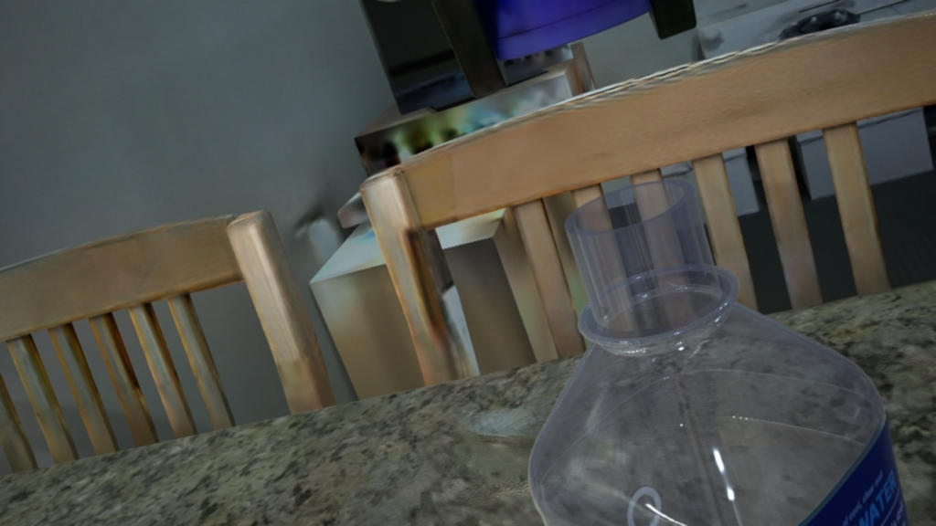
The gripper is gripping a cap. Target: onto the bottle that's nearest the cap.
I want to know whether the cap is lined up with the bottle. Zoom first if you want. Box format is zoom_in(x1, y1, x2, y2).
zoom_in(430, 0, 810, 380)
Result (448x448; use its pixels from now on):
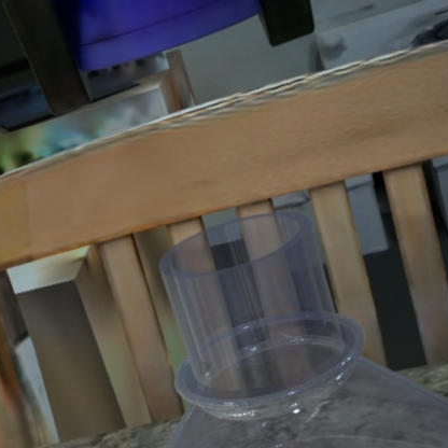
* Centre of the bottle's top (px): (233, 243)
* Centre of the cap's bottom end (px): (171, 38)
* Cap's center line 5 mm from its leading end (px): (162, 7)
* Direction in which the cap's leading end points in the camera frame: [0.32, 0.90, 0.28]
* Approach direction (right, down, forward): [0.33, 0.89, 0.32]
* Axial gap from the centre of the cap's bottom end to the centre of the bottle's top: 33.0 mm
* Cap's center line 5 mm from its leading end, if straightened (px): (162, 8)
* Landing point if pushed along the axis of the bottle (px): (228, 226)
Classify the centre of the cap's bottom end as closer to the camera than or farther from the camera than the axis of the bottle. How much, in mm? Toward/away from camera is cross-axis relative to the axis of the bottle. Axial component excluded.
9.4 mm farther
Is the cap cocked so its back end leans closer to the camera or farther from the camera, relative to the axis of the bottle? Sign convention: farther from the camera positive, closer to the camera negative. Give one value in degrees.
2
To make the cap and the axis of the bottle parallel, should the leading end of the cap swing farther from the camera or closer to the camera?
Farther
